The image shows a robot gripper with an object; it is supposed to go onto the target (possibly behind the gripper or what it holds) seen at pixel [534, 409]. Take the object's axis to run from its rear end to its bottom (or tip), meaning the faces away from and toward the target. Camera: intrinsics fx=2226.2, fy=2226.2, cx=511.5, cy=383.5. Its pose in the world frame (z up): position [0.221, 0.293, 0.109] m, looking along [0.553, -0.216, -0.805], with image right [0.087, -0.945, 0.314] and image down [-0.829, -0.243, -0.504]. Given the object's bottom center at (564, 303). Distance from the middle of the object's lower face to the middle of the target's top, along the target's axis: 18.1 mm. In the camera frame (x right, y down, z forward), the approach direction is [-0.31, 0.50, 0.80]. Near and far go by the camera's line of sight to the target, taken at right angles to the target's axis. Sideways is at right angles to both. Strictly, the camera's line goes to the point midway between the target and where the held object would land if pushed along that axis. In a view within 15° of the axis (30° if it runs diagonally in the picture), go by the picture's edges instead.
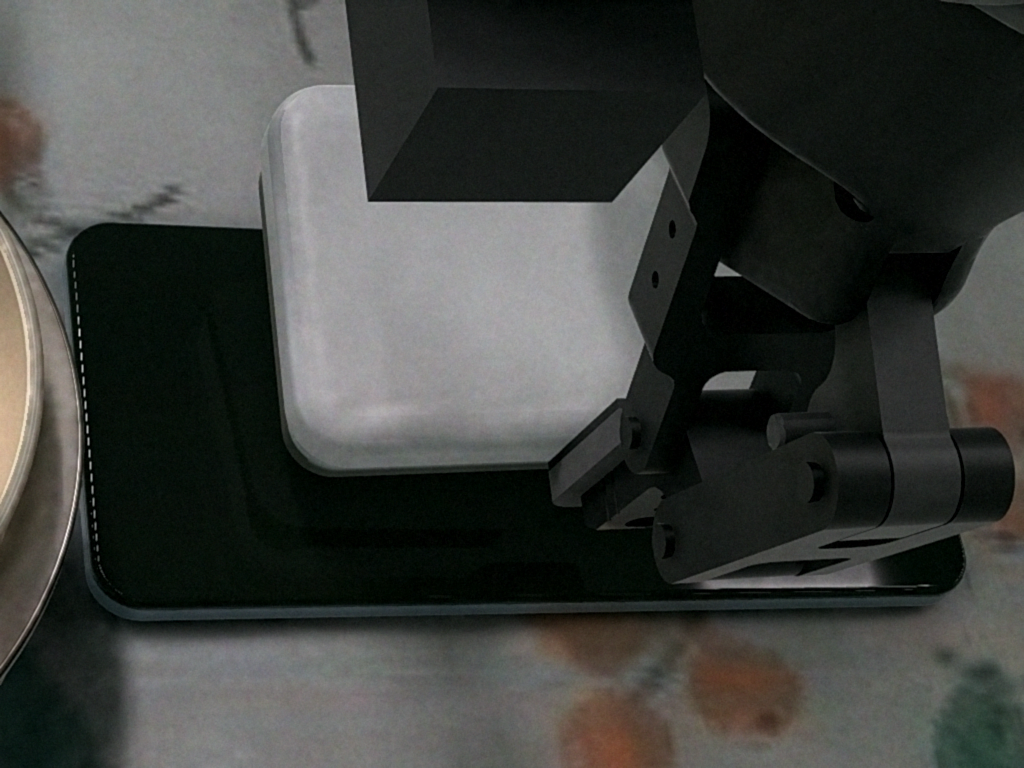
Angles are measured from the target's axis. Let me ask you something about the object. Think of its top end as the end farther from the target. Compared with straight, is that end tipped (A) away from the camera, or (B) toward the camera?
B
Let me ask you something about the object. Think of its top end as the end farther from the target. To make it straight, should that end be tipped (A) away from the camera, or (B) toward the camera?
A
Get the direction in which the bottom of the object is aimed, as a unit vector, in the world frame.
[0.21, 0.00, -0.98]
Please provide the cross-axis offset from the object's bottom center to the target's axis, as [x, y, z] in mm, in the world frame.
[-10.7, -1.5, 0.0]
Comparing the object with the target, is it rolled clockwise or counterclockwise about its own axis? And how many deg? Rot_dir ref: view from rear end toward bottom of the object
1° counterclockwise
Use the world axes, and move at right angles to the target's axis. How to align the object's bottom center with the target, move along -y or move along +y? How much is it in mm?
1.5 mm -y
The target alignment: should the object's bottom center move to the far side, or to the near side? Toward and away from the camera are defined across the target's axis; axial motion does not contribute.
near side
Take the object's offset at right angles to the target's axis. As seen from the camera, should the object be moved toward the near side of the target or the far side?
near
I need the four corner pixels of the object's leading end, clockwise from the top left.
(254, 144), (808, 150), (863, 456), (286, 478)
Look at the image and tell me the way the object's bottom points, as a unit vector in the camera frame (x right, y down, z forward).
[-0.29, 0.32, 0.90]
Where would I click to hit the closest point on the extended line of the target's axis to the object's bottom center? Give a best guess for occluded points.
(568, 356)
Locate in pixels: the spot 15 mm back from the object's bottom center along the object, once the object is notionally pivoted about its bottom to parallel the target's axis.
(594, 256)
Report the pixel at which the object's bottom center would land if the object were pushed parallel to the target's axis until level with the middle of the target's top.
(531, 357)
